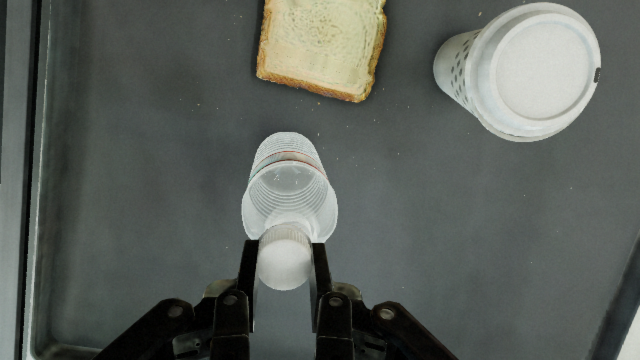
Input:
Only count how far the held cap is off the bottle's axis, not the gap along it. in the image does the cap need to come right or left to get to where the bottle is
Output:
right
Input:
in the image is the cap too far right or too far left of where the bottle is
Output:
too far left
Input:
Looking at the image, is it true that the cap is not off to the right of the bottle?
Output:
Yes
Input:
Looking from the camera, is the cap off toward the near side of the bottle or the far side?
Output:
Near side
